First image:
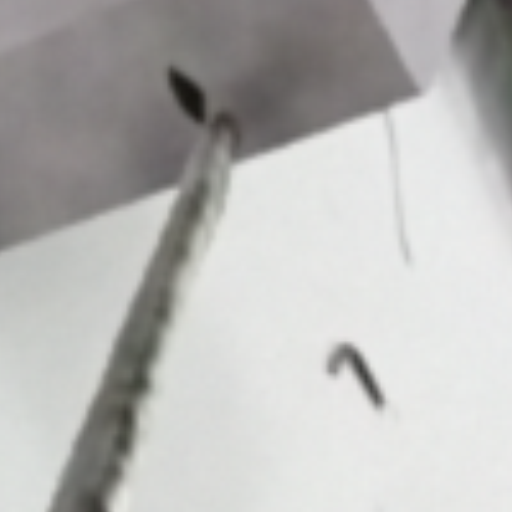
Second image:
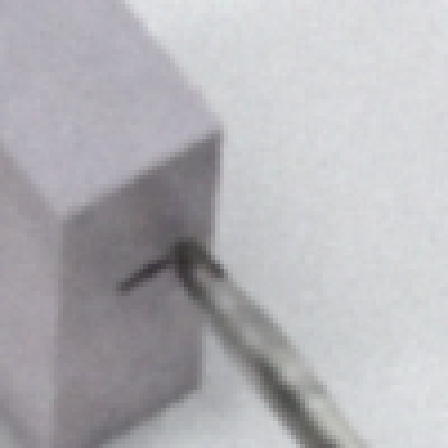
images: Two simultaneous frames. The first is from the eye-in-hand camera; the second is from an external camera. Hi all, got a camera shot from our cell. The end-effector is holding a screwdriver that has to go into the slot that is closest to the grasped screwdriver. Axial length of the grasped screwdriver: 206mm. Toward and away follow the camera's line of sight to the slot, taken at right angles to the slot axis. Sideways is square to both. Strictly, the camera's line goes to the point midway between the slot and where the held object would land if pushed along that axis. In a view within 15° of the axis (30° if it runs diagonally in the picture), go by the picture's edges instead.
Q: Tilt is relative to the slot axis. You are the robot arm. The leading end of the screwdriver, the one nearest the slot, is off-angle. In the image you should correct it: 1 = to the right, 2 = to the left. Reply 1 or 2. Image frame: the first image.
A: 1
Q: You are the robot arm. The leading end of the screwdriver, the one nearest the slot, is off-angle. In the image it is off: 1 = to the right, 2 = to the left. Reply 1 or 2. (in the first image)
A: 2
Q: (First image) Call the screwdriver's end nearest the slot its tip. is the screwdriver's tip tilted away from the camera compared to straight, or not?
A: yes
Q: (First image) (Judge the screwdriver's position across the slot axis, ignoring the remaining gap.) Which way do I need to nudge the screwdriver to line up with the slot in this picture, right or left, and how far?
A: Left, 4.1 mm
